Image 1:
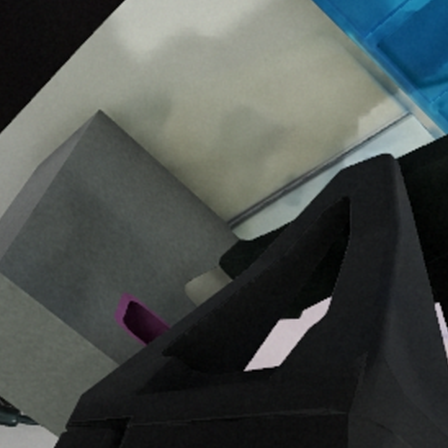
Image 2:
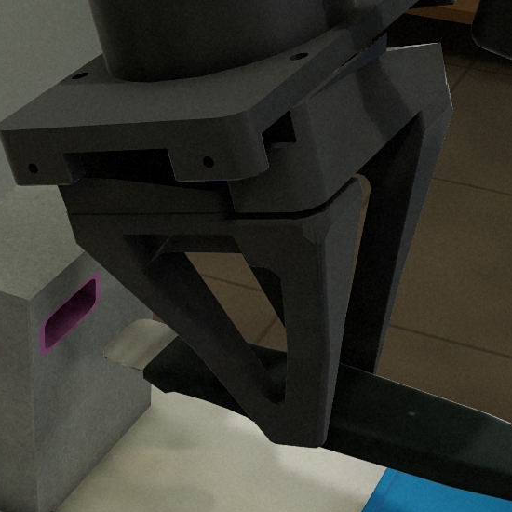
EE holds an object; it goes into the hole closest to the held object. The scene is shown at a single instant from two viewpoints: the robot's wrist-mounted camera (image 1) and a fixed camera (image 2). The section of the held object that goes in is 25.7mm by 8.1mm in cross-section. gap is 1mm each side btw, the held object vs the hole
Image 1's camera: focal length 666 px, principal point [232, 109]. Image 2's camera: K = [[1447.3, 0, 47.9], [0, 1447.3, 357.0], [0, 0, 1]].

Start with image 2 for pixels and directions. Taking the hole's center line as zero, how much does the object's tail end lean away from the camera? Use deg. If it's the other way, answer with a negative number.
-6

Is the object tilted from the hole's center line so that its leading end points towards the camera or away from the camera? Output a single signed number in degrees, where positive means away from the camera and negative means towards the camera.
6
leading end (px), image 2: [117, 335]
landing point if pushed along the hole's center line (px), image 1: [165, 335]
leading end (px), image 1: [203, 311]
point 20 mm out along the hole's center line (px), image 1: [212, 307]

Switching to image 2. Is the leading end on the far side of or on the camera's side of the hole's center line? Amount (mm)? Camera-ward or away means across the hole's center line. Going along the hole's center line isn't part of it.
far side, 0.8 mm
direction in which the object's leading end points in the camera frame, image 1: [-0.75, 0.48, 0.44]

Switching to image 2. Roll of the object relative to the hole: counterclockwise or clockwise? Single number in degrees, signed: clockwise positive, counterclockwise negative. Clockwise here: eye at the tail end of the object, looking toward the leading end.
-2
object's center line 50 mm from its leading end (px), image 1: [357, 237]
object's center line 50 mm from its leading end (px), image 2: [278, 387]
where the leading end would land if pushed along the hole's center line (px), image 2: [69, 320]
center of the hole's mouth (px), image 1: [162, 339]
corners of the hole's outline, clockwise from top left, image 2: [44, 322], [95, 275], [95, 304], [45, 352]
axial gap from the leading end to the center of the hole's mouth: 15.3 mm
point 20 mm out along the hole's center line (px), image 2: [133, 333]
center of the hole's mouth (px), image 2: [70, 313]

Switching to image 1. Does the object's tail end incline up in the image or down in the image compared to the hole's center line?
down

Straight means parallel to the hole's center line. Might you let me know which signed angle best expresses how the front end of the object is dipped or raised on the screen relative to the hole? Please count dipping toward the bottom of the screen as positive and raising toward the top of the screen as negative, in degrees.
-6°
